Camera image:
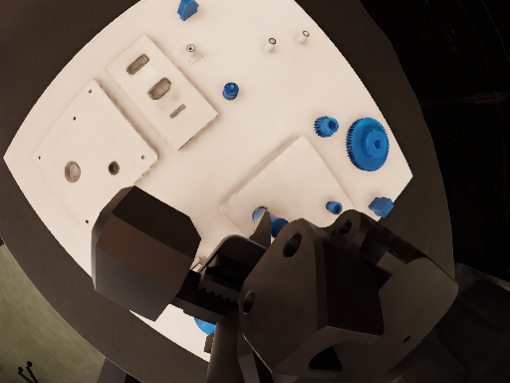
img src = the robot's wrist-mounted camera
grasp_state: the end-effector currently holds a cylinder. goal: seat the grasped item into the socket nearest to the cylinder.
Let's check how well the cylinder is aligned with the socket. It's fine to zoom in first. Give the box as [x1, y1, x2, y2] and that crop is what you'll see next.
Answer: [210, 160, 310, 260]
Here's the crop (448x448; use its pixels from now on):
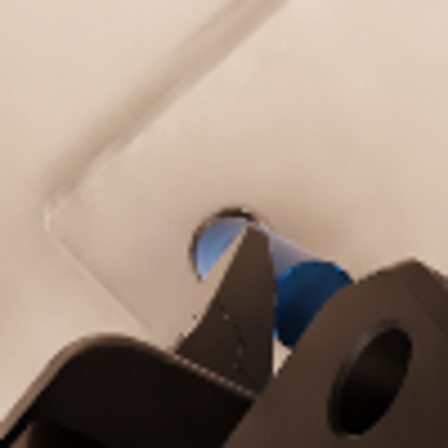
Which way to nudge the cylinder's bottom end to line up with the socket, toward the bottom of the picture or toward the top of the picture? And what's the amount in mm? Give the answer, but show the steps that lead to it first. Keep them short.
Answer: Leading end at (231, 254), socket at (231, 249)
Gap along the axis ≈ 1.4 mm
Pushed straight in, it lands at (230, 252)
Its miss has a component of 2.8 px toward the bottom of the picture
Scale that way ≈ 4.58 px/mm
Offset = 2.8 / 4.58 = 0.6 mm
Answer: Up, 0.6 mm
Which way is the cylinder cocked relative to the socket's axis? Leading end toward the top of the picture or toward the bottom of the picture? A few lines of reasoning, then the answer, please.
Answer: Leading end at (231, 254)
30 mm back along its center line: (277, 284)
If it were straight, that would be at (271, 297)
The difference has a component of 12.5 px toward the top of the picture
At about 5.27 px/mm, that's 12.5 / 5.27 = 2.4 mm
Its rear end leans asin(2.4 / 30) = 5° that way, so its leading end points toward the bottom of the picture
Answer: Down
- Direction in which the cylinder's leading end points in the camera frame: [-0.24, -0.07, 0.97]
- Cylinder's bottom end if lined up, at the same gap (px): (232, 251)
